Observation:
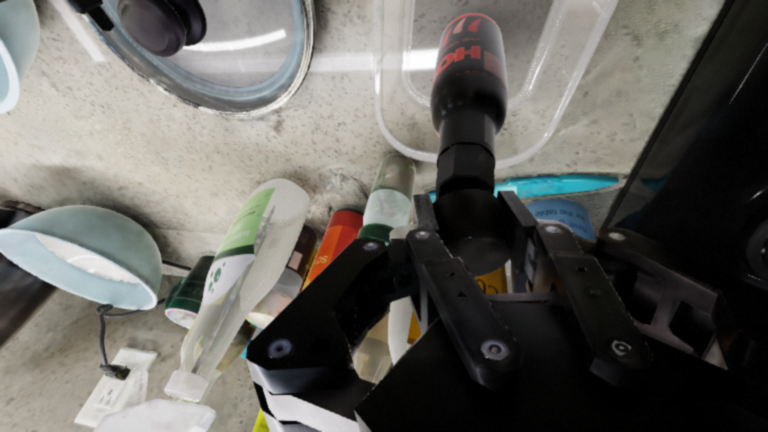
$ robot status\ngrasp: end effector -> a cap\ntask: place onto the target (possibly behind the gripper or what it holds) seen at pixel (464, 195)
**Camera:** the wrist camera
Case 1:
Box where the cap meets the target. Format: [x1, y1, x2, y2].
[400, 150, 520, 270]
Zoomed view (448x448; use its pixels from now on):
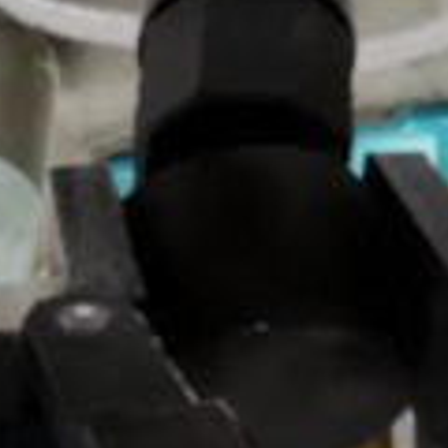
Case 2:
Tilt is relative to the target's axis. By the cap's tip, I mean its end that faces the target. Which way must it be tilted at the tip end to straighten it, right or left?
right
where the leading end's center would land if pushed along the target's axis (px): (236, 182)
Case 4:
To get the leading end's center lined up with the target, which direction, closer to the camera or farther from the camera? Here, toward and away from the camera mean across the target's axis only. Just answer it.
closer
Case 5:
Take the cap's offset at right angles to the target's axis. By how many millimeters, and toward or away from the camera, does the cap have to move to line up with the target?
2.2 mm toward the camera.
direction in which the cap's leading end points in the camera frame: [-0.02, -0.77, 0.64]
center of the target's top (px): (239, 170)
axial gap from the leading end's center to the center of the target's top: 0.0095 m
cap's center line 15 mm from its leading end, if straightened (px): (227, 332)
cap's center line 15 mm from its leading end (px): (253, 334)
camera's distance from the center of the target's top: 17.6 cm
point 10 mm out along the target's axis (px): (236, 228)
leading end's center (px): (233, 237)
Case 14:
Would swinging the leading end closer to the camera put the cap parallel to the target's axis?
no
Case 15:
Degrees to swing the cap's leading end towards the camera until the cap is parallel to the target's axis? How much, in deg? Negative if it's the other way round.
-1.8
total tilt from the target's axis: 11.5°
